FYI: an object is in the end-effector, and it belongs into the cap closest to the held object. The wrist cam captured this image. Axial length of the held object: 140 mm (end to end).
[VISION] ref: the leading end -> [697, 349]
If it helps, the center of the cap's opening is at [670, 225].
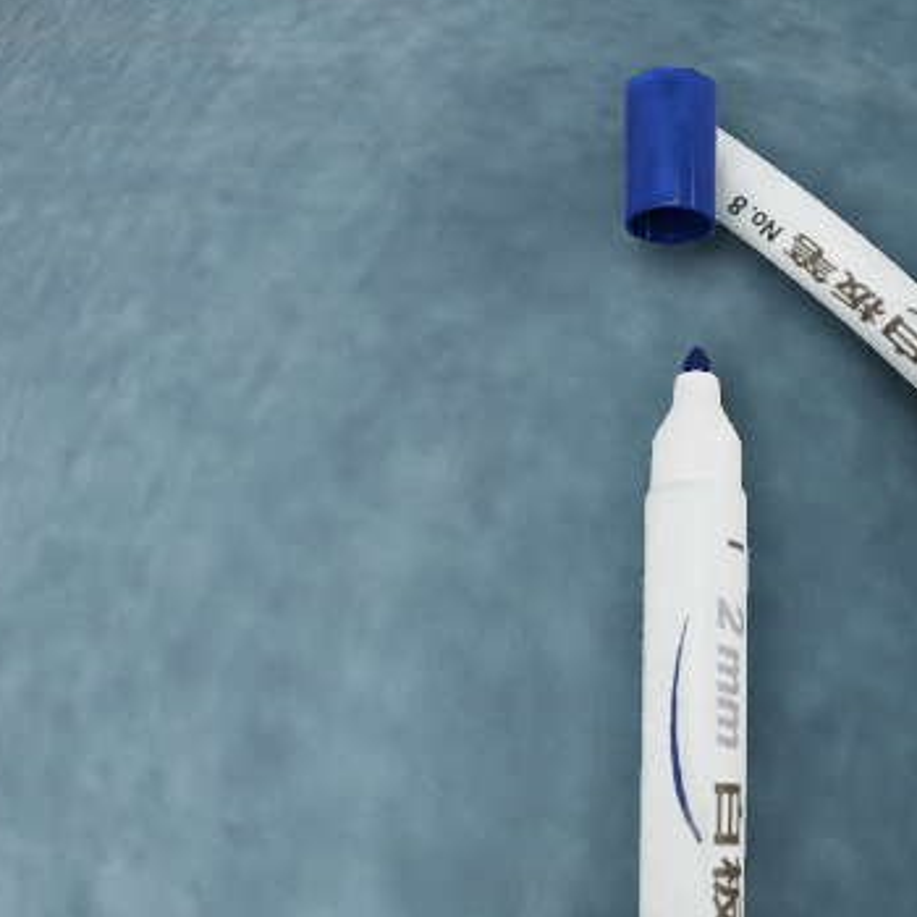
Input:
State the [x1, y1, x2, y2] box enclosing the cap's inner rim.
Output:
[629, 207, 711, 242]
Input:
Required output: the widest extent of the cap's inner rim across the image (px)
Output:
82 px
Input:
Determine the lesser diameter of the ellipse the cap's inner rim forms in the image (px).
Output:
36 px
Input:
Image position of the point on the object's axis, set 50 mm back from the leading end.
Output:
[694, 654]
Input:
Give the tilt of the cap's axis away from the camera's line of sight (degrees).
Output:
61 deg
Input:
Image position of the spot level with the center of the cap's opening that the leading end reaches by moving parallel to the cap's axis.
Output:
[697, 219]
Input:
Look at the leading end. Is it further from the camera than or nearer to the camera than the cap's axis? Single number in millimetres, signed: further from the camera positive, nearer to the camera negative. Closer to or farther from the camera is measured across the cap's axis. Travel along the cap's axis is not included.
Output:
-2
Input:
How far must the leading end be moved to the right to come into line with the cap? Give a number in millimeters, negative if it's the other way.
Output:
-4
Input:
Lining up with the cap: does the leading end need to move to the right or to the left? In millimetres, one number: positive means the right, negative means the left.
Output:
-4
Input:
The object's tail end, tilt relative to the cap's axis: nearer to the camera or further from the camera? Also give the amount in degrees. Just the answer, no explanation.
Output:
nearer, 10 deg
